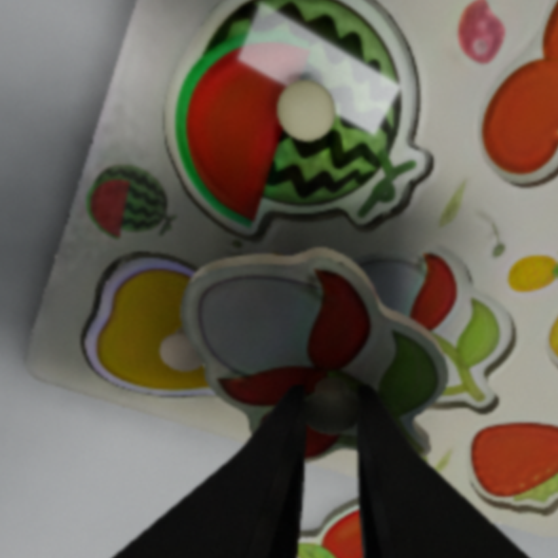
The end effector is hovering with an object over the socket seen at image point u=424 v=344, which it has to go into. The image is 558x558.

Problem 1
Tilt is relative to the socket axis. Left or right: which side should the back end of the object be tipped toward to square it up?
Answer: Right

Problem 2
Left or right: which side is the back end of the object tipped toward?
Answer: Left

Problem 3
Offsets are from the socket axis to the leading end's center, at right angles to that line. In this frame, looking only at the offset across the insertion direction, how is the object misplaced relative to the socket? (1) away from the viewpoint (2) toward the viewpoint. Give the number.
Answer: 2

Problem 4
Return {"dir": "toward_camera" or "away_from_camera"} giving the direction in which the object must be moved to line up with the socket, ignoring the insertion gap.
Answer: {"dir": "away_from_camera"}

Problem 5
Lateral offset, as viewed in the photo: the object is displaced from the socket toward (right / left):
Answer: Left

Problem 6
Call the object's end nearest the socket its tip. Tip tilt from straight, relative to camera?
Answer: 4° toward the camera.

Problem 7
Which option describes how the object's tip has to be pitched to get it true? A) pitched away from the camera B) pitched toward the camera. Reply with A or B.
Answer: A
